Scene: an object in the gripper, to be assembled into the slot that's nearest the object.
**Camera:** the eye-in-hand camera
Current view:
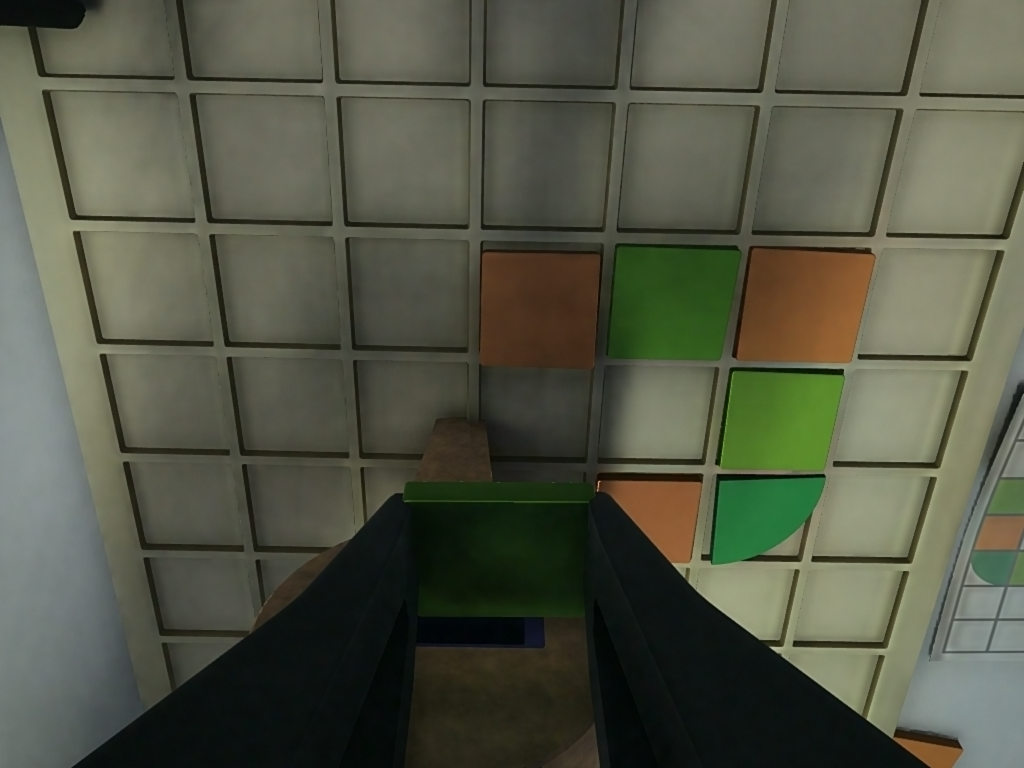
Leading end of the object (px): [501, 607]
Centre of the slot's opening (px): [435, 628]
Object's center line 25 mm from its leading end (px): [503, 497]
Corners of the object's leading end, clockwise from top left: [418, 596], [584, 597], [586, 618], [416, 617]
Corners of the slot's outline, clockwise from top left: [350, 613], [524, 615], [525, 644], [342, 642]
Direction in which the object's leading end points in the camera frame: [-0.02, 0.77, 0.64]
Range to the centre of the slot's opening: 14.0 cm
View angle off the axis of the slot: 47 degrees
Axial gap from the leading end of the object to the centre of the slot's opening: 8.1 mm
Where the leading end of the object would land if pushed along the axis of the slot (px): [500, 646]
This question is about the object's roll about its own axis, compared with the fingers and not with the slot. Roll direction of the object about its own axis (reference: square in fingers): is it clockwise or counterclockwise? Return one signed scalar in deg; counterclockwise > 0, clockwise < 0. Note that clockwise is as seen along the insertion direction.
0
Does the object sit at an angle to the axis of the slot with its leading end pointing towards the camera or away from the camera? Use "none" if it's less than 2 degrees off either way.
Away
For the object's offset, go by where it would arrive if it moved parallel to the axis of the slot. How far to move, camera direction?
4.4 mm away from the camera.
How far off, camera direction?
4.4 mm too close to the camera.
